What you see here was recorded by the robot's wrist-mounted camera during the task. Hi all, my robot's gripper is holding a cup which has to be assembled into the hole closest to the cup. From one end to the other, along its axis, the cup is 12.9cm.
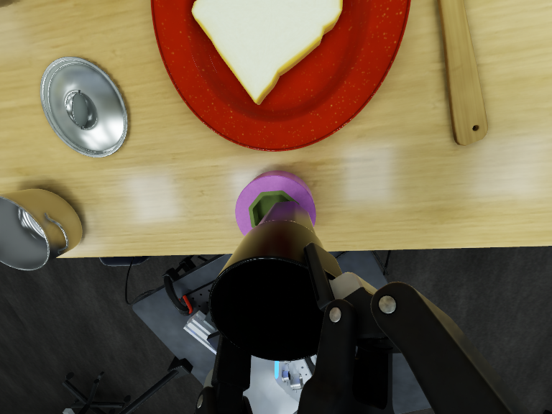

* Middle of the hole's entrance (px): (274, 215)
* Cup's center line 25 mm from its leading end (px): (285, 231)
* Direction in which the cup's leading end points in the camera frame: [0.11, -0.33, 0.94]
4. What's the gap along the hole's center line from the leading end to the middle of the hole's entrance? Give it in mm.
Unclear from this far: roughly 10 to 36 mm. A closer look would settle it.
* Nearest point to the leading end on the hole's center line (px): (272, 222)
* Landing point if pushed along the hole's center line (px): (288, 215)
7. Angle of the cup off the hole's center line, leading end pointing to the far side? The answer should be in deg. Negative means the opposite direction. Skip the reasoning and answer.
0
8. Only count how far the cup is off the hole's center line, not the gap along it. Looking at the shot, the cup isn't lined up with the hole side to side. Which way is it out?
Right
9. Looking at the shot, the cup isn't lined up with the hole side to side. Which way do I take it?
Left
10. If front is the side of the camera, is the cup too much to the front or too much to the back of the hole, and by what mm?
Too much to the front, 4.2 mm.
